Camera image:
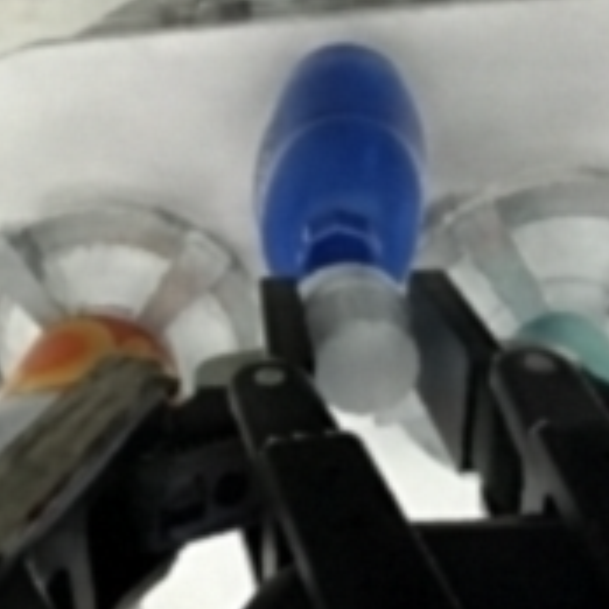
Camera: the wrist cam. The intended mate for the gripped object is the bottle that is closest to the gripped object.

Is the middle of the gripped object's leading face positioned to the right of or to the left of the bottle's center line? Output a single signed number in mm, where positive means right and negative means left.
+1
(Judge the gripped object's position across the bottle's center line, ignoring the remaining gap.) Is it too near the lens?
Yes
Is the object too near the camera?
Yes
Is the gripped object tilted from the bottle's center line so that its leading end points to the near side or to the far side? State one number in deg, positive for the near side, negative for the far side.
-5
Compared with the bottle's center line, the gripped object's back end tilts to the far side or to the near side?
near side
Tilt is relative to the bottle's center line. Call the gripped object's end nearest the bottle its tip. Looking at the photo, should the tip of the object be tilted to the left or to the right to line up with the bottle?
To the right.
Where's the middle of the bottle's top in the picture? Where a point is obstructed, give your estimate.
(339, 263)
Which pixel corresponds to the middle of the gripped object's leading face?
(345, 320)
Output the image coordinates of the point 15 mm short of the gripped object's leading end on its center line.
(358, 350)
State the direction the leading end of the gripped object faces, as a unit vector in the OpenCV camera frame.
[-0.01, -0.32, 0.95]
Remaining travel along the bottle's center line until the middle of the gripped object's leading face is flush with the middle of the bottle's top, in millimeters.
36 mm
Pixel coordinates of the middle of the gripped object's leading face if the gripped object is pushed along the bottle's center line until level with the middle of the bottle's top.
(344, 252)
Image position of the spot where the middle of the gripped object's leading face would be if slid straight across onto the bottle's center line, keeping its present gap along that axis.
(339, 332)
